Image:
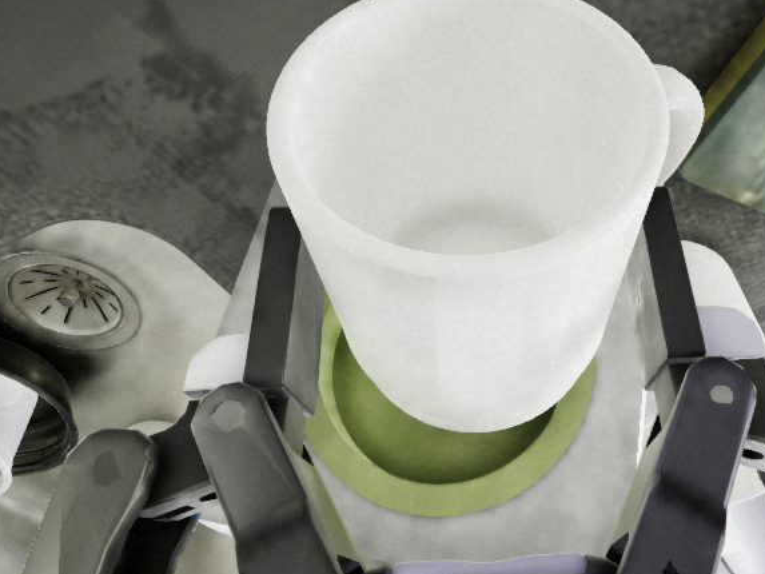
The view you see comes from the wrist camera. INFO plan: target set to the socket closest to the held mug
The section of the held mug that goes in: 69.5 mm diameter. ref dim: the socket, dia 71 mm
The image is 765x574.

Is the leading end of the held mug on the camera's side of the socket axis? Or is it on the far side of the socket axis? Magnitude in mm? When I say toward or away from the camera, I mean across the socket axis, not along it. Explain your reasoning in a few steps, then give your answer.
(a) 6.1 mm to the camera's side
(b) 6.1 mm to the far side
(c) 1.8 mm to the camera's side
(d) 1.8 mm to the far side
Leading end at [475, 313], socket at [442, 347]
Gap along the axis ≈ 5.3 mm
Pushed straight in, it lands at [475, 318]
Its miss has a component of 21.1 px away from the camera
Scale that way ≈ 3.44 px/mm
Offset = 21.1 / 3.44 = 6.1 mm
=> b

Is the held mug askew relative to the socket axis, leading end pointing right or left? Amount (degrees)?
3° left

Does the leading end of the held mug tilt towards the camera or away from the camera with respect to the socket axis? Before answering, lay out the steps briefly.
If it were straight, the held mug would be seen about 17° from end-on
It's seen about 25° from end-on
Its rear end leans 25 - 17 = 8° away from the camera, so its leading end points towards the camera
=> Towards
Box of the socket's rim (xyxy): [317, 232, 568, 484]
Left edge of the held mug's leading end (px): [357, 335]
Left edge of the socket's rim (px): [317, 373]
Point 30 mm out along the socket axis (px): [433, 317]
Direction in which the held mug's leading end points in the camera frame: [0.00, 0.58, 0.82]
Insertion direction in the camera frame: [0.02, 0.45, 0.89]
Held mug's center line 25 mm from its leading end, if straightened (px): [472, 284]
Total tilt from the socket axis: 9°
